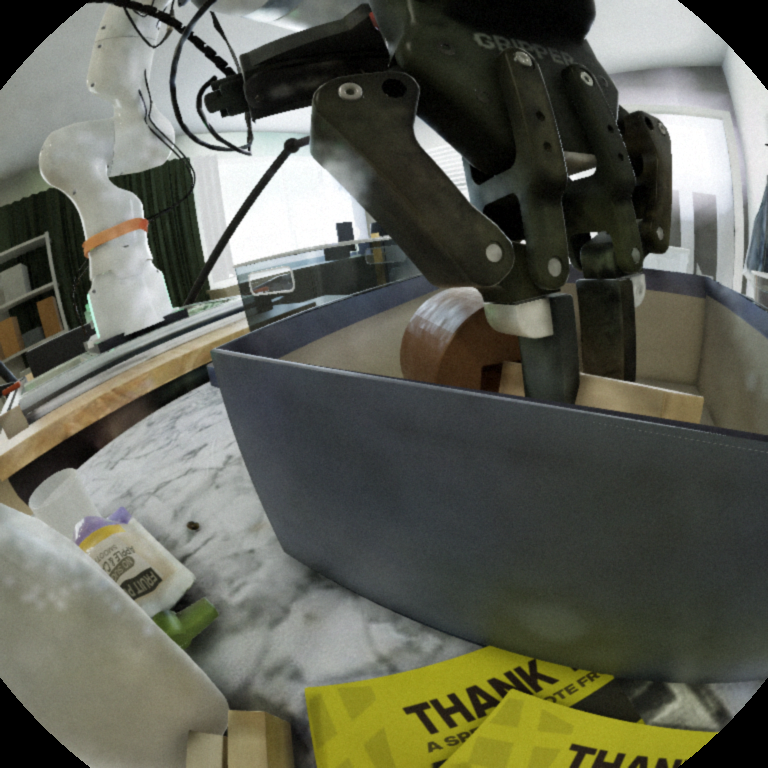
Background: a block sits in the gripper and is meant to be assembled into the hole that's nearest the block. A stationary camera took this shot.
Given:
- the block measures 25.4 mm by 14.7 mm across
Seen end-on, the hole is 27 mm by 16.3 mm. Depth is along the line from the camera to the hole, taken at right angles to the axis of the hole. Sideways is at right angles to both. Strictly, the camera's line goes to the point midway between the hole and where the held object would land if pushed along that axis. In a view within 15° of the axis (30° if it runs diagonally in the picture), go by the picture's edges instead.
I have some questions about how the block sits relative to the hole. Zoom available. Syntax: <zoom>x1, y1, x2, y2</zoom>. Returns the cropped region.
<zoom>450, 260, 720, 530</zoom>
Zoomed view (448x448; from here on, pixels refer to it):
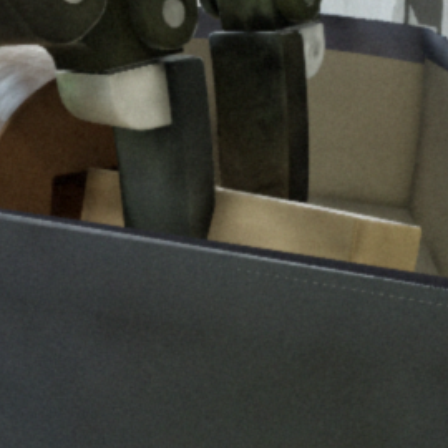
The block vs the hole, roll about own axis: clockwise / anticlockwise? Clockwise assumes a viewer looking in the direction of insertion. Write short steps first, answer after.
Across its leading end, its midline runs from (119, 229) to (127, 172)
Matched to the hole, that would run from (124, 228) to (122, 172)
So it's rolled about 13° clockwise
=> Clockwise
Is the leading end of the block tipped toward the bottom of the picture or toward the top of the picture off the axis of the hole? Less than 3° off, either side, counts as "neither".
Down
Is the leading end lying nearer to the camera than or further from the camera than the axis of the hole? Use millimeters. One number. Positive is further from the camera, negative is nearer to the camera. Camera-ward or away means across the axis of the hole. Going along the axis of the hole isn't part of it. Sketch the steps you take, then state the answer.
Leading end at (123, 201), hole at (94, 198)
Gap along the axis ≈ 5.8 mm
Pushed straight in, it lands at (110, 193)
Its miss has a component of 11.4 px further from the camera
Scale that way ≈ 2.75 px/mm
Offset = 11.4 / 2.75 = 4.1 mm
=> 4.1
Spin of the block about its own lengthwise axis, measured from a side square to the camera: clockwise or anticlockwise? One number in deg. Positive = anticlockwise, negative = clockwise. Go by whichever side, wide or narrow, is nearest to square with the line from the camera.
6
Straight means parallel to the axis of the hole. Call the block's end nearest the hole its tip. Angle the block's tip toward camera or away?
toward
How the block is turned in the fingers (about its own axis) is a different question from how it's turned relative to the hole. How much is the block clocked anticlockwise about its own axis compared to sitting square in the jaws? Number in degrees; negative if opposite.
-22
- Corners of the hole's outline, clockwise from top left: (52, 176), (136, 162), (130, 218), (49, 235)
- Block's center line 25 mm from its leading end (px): (186, 216)
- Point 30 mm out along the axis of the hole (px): (168, 246)
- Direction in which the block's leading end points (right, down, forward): [-0.19, -0.15, 0.97]
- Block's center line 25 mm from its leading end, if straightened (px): (188, 241)
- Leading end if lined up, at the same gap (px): (107, 206)
